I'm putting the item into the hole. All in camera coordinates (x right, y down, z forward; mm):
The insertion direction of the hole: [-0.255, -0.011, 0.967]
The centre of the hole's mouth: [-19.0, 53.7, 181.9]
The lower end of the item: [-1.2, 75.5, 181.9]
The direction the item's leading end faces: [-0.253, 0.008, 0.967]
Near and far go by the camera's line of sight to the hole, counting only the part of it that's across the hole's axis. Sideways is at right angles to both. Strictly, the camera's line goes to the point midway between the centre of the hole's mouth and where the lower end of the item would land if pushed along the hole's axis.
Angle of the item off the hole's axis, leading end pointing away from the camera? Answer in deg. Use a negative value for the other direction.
1
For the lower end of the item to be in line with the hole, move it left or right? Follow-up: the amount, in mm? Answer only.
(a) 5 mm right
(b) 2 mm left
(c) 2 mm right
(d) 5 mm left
d
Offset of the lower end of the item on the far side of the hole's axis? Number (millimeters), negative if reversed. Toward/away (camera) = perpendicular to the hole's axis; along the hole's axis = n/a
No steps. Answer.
27
